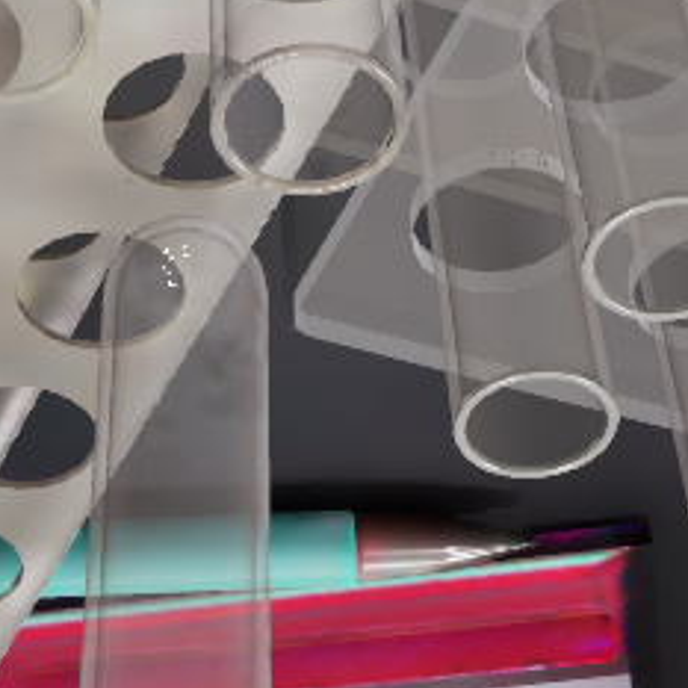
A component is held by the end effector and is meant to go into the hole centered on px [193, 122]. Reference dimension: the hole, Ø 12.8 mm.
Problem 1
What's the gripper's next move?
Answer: Swing the component's rear end 3 degrees toward the viewer, pivoting on its leading end. Shift the component 9.0 mm toward the viewer. Then guide it straight in.
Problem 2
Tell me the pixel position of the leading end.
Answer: (187, 235)
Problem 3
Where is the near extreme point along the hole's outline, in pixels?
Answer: (193, 51)
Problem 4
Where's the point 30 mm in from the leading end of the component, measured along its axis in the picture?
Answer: (177, 590)
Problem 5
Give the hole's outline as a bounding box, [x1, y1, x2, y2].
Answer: [101, 53, 285, 188]
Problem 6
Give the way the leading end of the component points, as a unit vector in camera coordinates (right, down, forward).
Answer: [0.01, -0.73, 0.68]
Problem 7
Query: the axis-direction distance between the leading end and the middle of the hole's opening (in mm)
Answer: 2.1 mm
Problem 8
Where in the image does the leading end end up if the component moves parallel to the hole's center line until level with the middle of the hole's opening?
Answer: (187, 215)
